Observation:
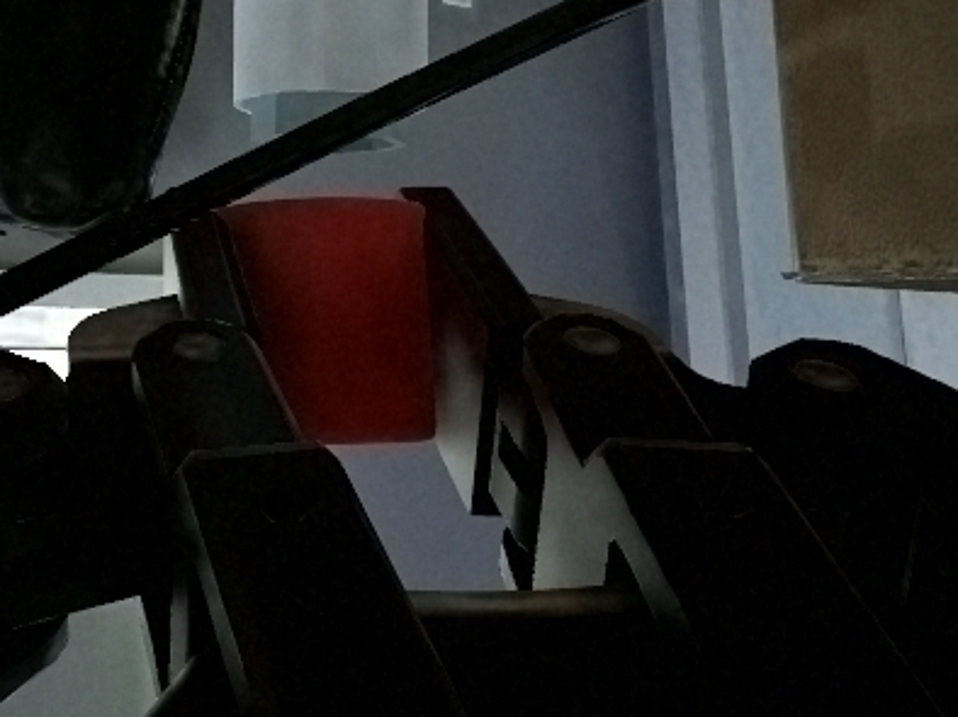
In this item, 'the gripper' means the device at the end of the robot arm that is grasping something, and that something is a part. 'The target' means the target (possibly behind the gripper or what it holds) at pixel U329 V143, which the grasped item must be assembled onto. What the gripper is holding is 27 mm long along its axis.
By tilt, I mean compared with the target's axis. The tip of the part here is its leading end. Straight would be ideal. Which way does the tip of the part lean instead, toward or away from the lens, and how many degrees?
Away from the lens, 2°
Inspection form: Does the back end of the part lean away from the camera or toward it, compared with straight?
The back end leans 2° toward the camera.
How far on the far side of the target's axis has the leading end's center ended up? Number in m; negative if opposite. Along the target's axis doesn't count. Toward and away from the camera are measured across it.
0.0004
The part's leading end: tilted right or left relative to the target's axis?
Left
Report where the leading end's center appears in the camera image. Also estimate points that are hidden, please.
(313, 211)
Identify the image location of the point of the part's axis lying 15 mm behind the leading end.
(320, 338)
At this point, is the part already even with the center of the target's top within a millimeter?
No
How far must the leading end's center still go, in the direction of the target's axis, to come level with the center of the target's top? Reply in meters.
0.0082 m
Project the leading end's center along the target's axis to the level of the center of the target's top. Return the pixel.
(313, 144)
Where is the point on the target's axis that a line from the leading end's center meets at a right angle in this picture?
(328, 212)
